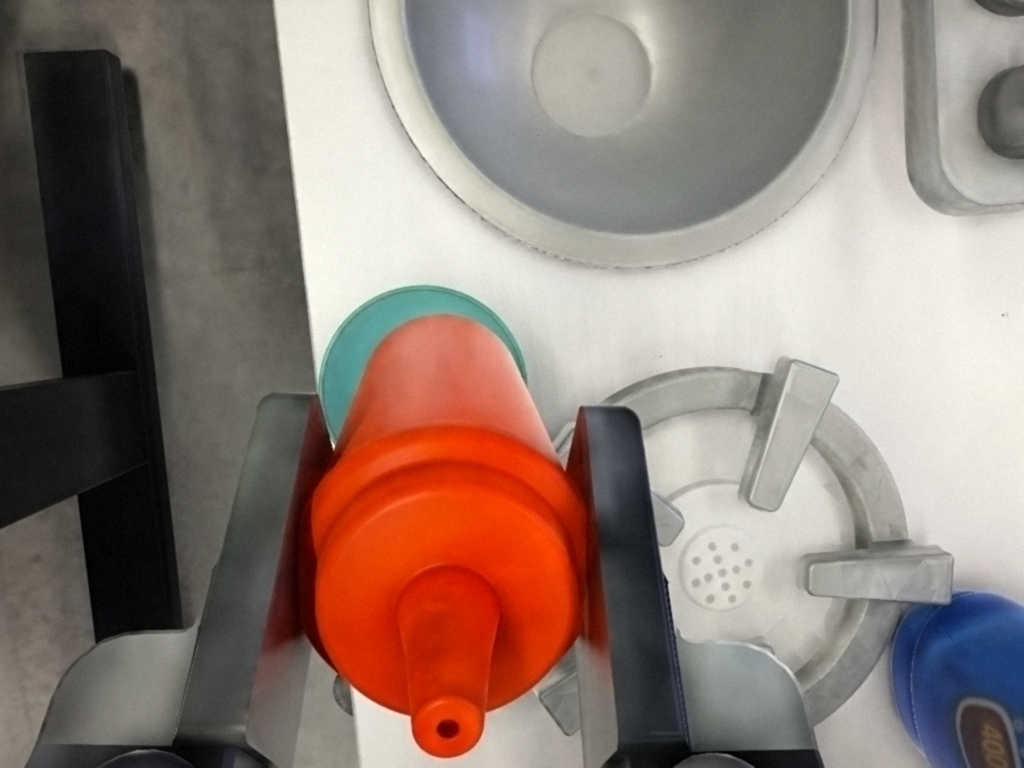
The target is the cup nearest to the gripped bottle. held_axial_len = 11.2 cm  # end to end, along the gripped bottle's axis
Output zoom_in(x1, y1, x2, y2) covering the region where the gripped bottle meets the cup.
zoom_in(130, 140, 670, 680)
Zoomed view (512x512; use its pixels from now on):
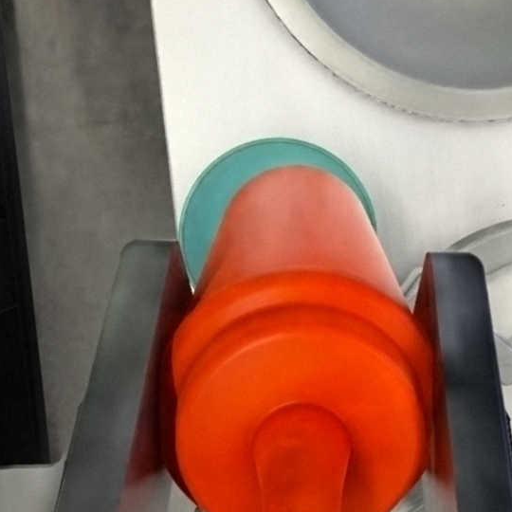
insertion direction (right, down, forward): [-0.10, -0.07, 0.99]
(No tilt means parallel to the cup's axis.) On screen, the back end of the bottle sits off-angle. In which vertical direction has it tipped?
Down
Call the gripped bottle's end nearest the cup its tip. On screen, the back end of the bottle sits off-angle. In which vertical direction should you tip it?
Up
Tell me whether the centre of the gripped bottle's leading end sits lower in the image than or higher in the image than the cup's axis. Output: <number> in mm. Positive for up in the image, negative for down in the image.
0.5
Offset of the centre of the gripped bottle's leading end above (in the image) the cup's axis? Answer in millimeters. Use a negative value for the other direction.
0.5
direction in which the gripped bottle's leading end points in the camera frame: [-0.10, -0.24, 0.97]
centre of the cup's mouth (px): [279, 237]
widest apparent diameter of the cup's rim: 190 px
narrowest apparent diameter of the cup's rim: 186 px
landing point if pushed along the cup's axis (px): [295, 235]
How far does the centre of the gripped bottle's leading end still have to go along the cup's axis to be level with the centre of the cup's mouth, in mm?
Can't tell exactly from nearly end-on: roughly 0 to 18 mm. A look from the side would settle it.
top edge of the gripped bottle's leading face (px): [295, 163]
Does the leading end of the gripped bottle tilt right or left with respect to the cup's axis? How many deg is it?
0°
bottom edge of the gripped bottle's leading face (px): [296, 307]
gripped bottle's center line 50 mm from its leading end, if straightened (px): [296, 261]
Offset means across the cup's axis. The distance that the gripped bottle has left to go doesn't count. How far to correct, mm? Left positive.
4.1 mm
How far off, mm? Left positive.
-4.1 mm
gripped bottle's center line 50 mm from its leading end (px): [298, 310]
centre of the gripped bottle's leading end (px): [296, 237]
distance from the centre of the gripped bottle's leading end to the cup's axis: 4.1 mm
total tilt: 10°
